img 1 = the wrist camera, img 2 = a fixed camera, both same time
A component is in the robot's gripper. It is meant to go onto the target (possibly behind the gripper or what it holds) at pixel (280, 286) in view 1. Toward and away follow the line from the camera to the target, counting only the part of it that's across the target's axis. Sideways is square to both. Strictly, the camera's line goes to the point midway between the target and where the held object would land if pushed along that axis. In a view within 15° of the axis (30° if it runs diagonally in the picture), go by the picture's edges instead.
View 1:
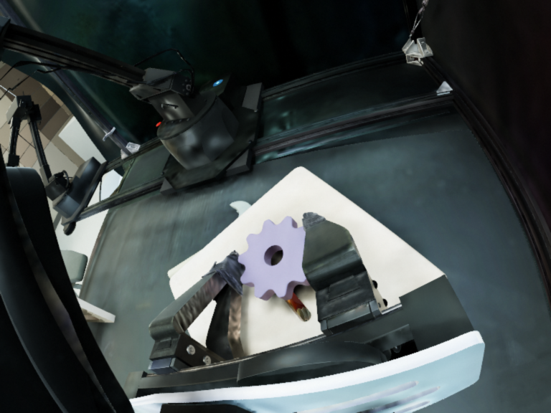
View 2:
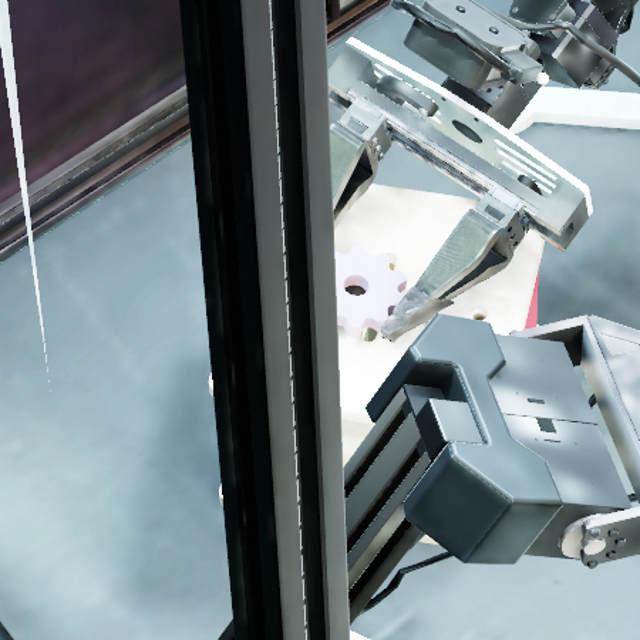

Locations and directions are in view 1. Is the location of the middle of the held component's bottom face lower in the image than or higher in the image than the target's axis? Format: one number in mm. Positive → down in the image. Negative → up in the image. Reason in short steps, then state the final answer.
Leading end at [280, 260], target at [280, 286]
Gap along the axis ≈ 9.9 mm
Pushed straight on, it lands at [286, 266]
Its miss has a component of 19.4 px up in the image
Scale that way ≈ 1.53 px/mm
Offset = 19.4 / 1.53 = 12.7 mm
Answer: -12.7
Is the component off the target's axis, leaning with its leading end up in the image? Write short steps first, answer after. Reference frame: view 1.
Leading end at [280, 260]
10 mm back along its center line: [272, 254]
If it were straight, that would be at [273, 253]
The difference has a component of 1.8 px down in the image
At about 1.66 px/mm, that's 1.8 / 1.66 = 1.1 mm
Its tail end leans asin(1.1 / 10) = 6° that way, so its leading end points up in the image
Answer: Yes
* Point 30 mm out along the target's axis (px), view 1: [259, 269]
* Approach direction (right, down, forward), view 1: [0.40, 0.56, 0.73]
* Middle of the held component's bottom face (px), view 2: [354, 295]
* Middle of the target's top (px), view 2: [380, 297]
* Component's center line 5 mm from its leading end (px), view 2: [355, 289]
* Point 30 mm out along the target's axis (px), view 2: [379, 260]
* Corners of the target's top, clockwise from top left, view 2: [272, 167], [550, 208], [496, 435], [205, 388]
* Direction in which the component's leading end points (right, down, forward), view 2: [-0.03, 0.58, 0.81]
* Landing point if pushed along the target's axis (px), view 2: [355, 307]
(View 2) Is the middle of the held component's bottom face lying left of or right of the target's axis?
Left
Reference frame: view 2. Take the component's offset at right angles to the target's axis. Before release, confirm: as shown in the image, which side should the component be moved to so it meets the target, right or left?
Right
